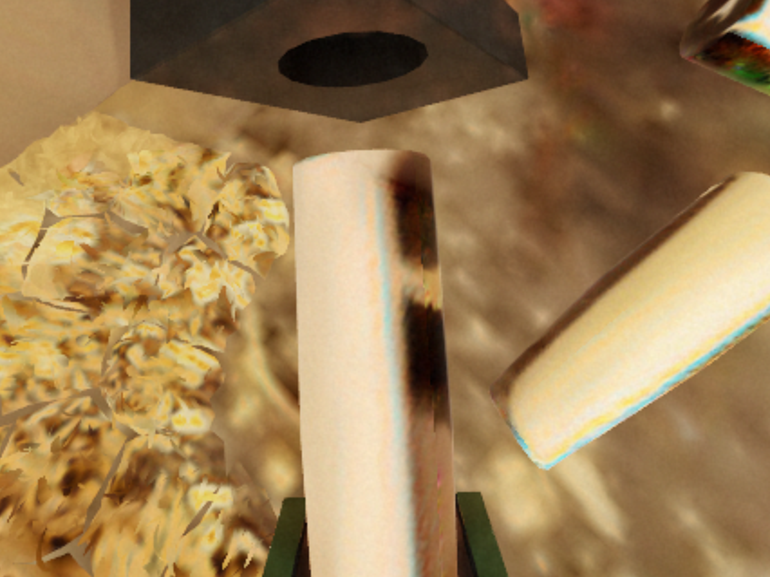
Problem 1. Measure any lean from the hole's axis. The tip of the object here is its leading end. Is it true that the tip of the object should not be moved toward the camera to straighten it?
No
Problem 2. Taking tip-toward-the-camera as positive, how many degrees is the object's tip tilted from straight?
-2 degrees
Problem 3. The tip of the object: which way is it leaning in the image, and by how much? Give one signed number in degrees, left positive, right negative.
-2°
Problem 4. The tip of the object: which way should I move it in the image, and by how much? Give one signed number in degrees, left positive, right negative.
2°
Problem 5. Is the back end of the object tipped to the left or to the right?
left
